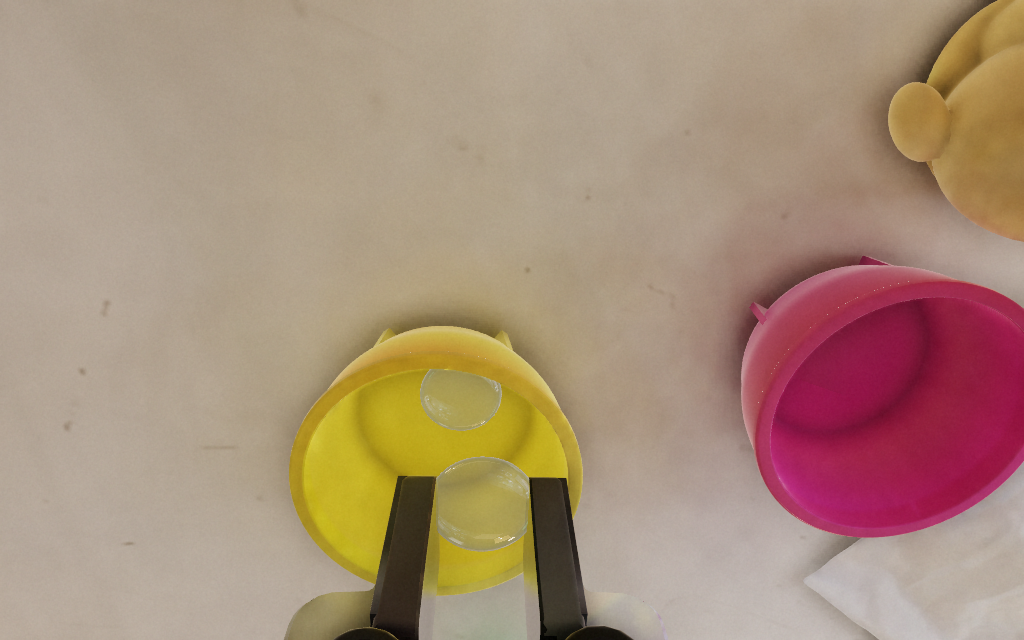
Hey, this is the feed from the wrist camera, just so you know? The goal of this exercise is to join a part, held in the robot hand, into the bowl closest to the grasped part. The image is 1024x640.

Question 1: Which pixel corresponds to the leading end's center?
[482, 494]
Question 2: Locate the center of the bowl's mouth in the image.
[436, 486]
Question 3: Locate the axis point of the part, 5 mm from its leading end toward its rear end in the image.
[482, 511]
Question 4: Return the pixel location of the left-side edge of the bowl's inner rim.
[302, 481]
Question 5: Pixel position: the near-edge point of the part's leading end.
[485, 451]
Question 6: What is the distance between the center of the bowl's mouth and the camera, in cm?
14.6 cm
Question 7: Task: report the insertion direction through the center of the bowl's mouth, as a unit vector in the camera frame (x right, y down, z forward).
[-0.04, -0.40, 0.91]
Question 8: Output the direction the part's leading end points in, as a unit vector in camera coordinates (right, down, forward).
[-0.02, -0.40, 0.91]
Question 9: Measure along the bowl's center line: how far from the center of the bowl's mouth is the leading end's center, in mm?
5.9 mm
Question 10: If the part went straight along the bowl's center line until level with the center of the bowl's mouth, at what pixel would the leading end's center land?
[482, 476]
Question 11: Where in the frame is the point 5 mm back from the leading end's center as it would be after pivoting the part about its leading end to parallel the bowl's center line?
[482, 511]
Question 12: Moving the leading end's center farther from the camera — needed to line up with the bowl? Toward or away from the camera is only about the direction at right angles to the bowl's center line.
Yes
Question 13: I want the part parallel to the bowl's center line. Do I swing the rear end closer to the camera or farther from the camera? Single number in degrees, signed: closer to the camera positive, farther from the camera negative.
0
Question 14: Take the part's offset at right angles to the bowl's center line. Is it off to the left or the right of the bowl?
right
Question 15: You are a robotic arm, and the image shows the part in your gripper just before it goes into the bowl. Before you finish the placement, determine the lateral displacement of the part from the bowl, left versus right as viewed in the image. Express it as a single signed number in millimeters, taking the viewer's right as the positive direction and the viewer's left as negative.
+9.1 mm
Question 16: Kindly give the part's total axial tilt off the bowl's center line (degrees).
1°
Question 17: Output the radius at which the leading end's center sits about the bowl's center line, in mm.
9.6 mm
